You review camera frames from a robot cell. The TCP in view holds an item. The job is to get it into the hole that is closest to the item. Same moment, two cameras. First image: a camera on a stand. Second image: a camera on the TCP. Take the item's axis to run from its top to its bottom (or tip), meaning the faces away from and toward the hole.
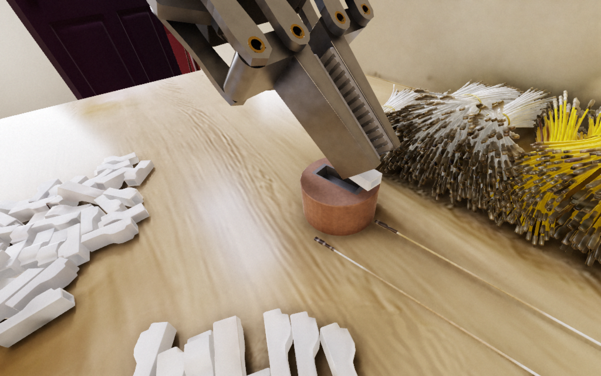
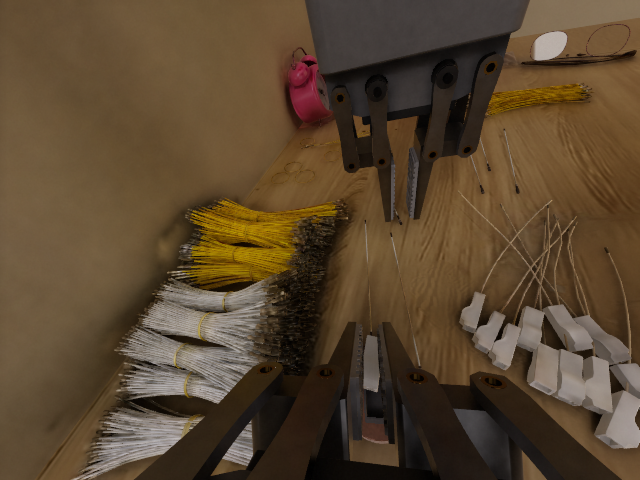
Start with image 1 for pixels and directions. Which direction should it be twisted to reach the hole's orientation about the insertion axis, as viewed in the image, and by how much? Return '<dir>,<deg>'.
counterclockwise,12
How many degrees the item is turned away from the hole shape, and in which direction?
12° clockwise
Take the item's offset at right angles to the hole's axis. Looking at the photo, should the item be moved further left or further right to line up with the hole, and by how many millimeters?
Further left, 9.2 mm
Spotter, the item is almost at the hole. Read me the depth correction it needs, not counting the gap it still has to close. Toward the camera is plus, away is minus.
-5.0 mm
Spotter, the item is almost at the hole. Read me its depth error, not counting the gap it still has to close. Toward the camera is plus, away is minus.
+5.0 mm
